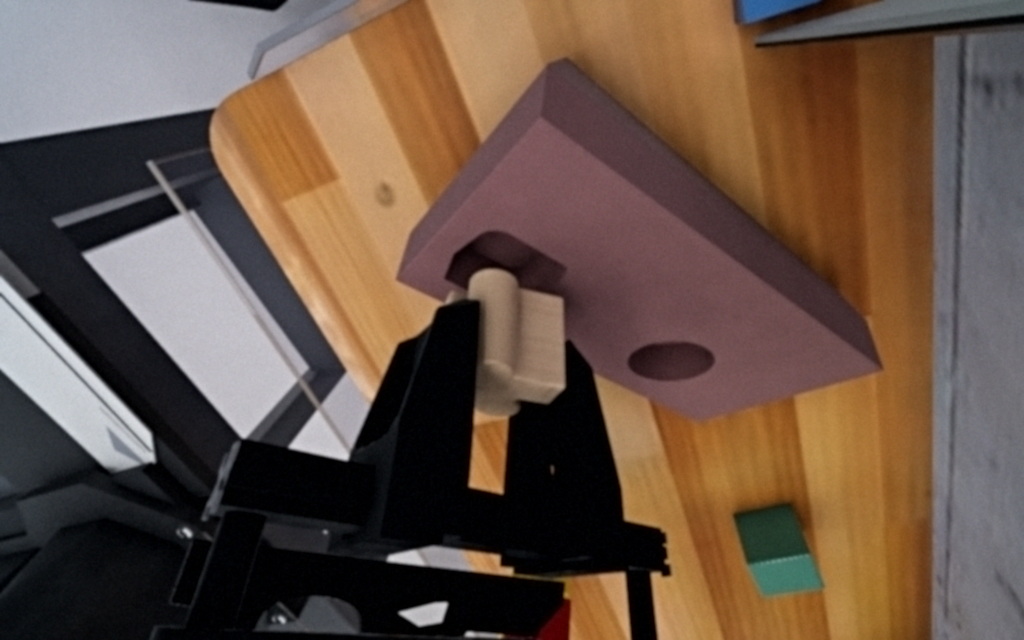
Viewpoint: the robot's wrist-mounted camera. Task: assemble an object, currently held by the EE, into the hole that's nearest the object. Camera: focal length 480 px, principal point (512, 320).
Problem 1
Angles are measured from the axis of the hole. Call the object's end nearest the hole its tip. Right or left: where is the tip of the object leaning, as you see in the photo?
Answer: left

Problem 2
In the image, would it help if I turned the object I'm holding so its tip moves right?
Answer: Yes

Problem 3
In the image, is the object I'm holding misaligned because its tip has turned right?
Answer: No

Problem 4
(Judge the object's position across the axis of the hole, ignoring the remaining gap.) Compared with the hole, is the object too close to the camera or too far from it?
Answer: Too far
